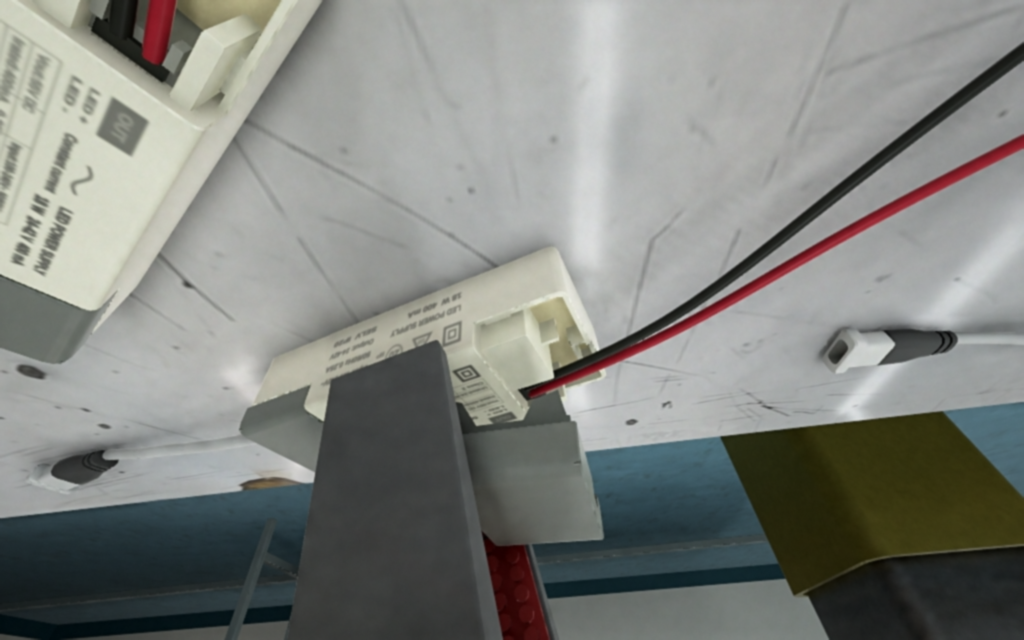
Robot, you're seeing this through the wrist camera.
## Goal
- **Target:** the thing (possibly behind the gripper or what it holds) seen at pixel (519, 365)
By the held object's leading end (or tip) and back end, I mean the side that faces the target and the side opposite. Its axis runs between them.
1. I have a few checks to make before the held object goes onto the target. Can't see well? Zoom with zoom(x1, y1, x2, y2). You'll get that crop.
zoom(350, 240, 680, 570)
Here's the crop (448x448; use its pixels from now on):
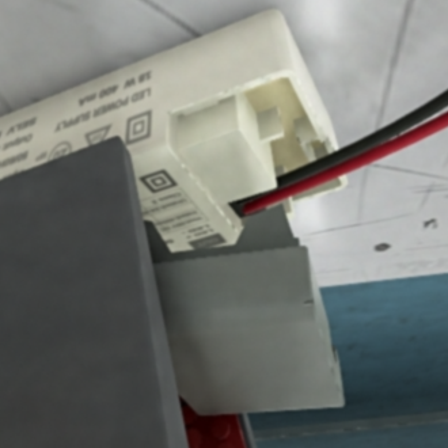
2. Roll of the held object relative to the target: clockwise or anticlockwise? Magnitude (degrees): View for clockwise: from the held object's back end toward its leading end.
Clockwise, 11°
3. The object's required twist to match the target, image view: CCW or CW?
CCW
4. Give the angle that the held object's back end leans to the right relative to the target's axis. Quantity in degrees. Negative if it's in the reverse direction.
-4
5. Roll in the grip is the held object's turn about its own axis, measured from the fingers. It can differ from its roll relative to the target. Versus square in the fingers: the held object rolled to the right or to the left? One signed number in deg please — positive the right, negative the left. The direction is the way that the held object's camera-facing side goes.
0
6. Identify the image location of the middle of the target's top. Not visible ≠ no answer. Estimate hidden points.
(229, 170)
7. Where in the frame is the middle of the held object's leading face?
(236, 268)
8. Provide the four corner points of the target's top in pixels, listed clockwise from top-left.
(175, 151), (239, 128), (279, 187), (221, 205)
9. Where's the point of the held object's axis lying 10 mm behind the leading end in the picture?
(237, 327)
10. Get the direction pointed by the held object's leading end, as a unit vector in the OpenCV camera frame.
[0.01, -0.71, 0.70]
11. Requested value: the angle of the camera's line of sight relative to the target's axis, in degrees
52°
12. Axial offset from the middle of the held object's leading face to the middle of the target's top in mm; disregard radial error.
20.4 mm
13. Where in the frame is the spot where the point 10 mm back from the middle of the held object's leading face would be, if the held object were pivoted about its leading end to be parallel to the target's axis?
(242, 327)
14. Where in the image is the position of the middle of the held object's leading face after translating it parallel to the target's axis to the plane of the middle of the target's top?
(228, 171)
